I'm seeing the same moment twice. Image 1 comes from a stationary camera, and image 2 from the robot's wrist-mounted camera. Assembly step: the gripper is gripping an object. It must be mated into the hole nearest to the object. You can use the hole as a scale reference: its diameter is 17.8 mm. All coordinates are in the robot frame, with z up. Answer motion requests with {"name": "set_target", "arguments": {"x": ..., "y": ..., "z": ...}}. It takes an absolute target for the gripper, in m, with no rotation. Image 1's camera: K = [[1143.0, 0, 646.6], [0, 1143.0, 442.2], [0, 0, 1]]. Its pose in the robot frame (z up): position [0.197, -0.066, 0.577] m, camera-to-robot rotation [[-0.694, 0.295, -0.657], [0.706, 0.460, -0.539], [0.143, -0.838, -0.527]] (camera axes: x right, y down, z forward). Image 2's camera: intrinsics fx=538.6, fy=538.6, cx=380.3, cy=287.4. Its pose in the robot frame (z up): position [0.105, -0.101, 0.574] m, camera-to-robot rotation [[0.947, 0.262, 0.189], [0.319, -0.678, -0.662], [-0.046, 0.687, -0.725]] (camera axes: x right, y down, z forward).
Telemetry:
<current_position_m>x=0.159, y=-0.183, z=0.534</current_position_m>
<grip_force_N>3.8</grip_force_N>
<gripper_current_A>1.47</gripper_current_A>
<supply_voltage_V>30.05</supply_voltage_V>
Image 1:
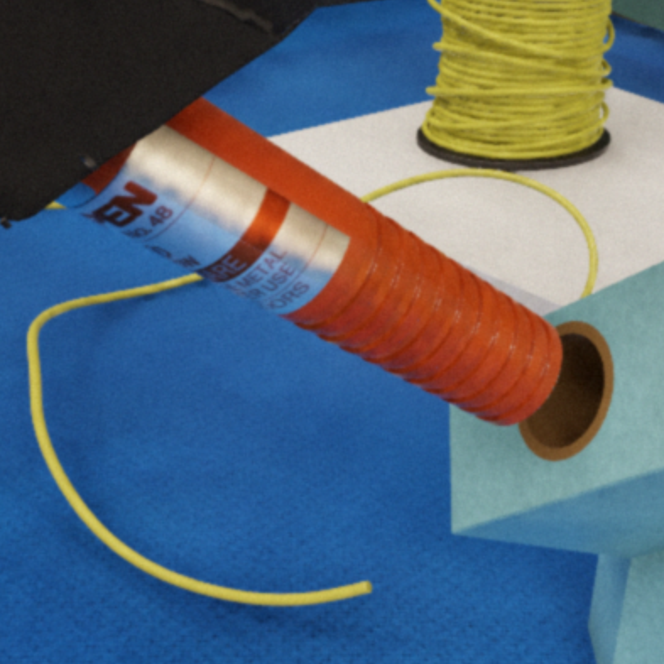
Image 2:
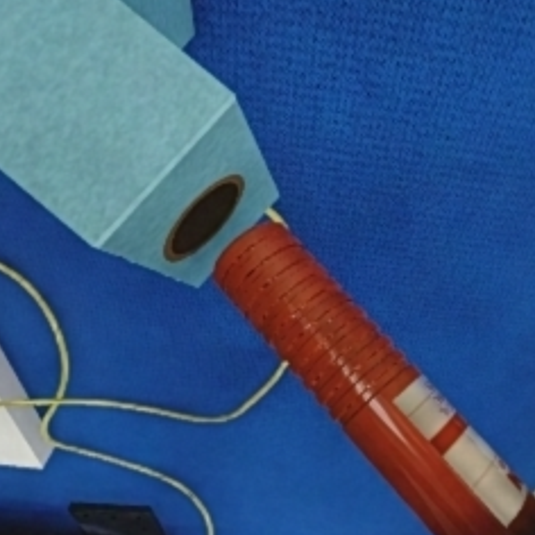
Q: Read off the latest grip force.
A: 3.8 N

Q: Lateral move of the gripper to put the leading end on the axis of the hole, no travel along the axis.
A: {"name": "set_target", "arguments": {"x": 0.159, "y": -0.185, "z": 0.533}}
